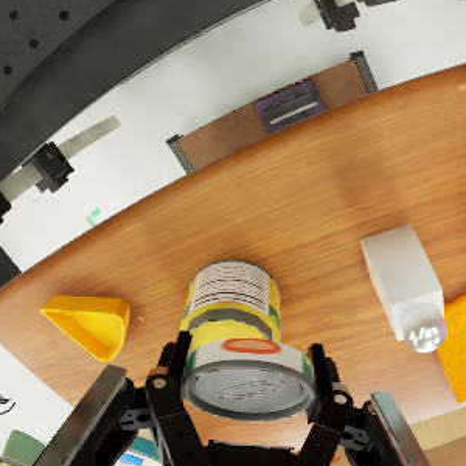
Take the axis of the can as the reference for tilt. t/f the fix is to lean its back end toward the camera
true
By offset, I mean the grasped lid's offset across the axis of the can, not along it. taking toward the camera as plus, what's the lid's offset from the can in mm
+22.2 mm
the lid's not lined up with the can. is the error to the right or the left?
to the right
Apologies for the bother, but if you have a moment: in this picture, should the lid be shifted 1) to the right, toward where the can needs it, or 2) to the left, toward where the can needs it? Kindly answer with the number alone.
2
